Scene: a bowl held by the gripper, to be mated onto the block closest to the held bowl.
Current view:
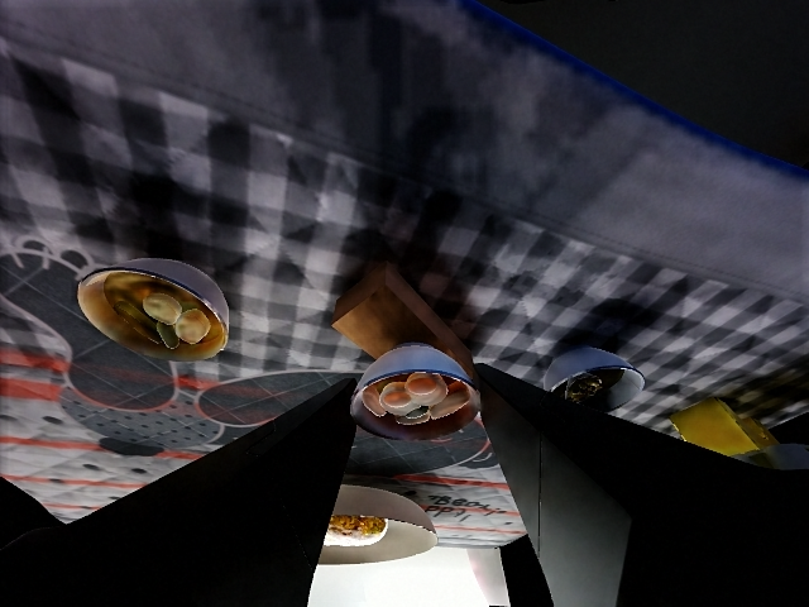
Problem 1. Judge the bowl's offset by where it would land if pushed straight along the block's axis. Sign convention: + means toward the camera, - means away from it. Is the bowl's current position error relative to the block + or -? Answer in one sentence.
The error is +.
